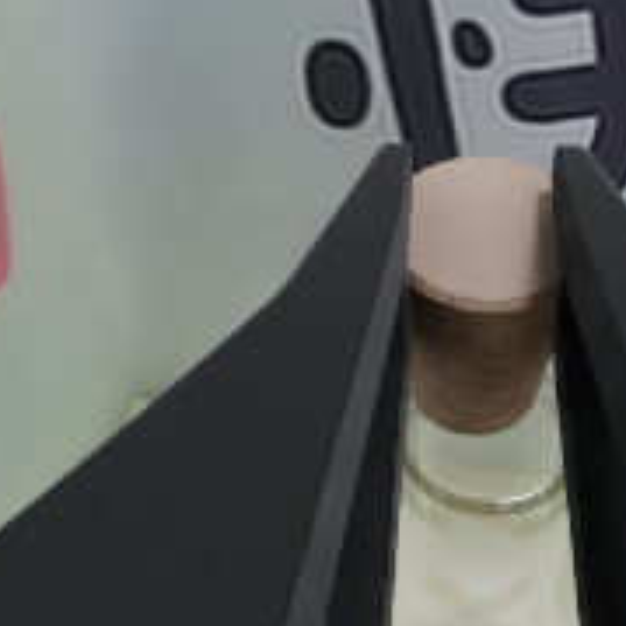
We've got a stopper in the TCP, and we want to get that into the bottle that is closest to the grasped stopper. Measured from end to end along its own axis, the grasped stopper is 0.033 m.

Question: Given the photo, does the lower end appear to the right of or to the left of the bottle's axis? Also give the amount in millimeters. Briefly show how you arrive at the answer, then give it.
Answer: Lower end at (473, 385), bottle at (490, 428)
Gap along the axis ≈ 13.6 mm
Pushed straight in, it lands at (470, 436)
Its miss has a component of 19.8 px to the left
Scale that way ≈ 7.11 px/mm
Offset = 19.8 / 7.11 = 2.8 mm
=> Left, 2.8 mm
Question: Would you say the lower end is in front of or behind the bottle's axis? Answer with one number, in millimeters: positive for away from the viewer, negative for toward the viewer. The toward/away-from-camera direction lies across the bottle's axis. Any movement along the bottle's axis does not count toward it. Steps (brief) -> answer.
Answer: Lower end at (473, 385), bottle at (490, 428)
Gap along the axis ≈ 13.6 mm
Pushed straight in, it lands at (470, 436)
Its miss has a component of 8.5 px toward the viewer
Scale that way ≈ 5.76 px/mm
Offset = 8.5 / 5.76 = 1.5 mm
=> -1.5
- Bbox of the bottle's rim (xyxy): [412, 368, 568, 494]
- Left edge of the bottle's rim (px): (412, 423)
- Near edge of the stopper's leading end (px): (469, 439)
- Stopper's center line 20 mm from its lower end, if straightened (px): (477, 294)
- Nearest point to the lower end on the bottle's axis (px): (494, 378)
